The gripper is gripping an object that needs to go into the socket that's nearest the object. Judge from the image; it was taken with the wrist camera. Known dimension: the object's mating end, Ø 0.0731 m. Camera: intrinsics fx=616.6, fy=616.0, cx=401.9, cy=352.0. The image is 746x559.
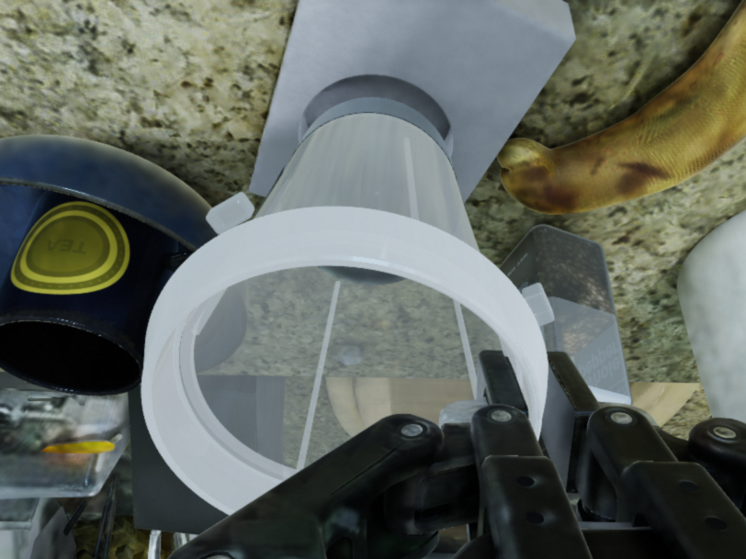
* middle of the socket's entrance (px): (375, 145)
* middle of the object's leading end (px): (374, 177)
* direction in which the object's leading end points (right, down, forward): [0.01, -0.62, 0.79]
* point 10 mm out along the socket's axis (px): (374, 158)
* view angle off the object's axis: 22°
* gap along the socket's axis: 35.0 mm
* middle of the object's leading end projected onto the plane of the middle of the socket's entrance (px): (377, 128)
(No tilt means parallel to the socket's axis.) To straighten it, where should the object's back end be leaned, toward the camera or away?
It should be leaned away from the camera.
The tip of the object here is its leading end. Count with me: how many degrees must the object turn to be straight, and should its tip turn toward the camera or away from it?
19 degrees, toward the camera.
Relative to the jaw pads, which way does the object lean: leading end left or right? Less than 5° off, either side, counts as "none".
none
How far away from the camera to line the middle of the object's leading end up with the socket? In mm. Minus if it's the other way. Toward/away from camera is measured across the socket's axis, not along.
10.2
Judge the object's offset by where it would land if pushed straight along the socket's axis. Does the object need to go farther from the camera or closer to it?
Farther from the camera, by 10.2 mm.
